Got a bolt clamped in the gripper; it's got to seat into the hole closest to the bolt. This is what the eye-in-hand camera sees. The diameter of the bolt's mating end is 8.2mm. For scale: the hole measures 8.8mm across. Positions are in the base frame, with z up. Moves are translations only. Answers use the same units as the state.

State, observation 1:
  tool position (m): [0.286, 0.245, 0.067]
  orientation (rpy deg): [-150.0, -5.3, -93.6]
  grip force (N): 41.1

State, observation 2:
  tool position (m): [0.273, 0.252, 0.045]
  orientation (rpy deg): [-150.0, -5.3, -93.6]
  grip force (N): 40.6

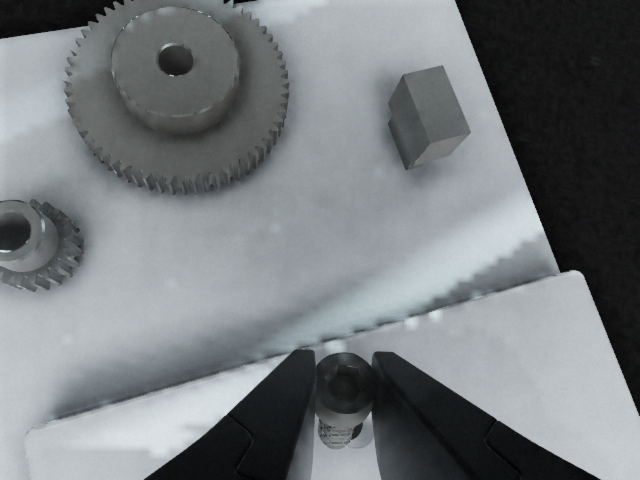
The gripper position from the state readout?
[0.273, 0.252, 0.045]
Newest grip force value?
40.6 N
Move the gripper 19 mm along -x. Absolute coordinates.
[0.254, 0.252, 0.045]
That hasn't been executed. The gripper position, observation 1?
[0.286, 0.245, 0.067]
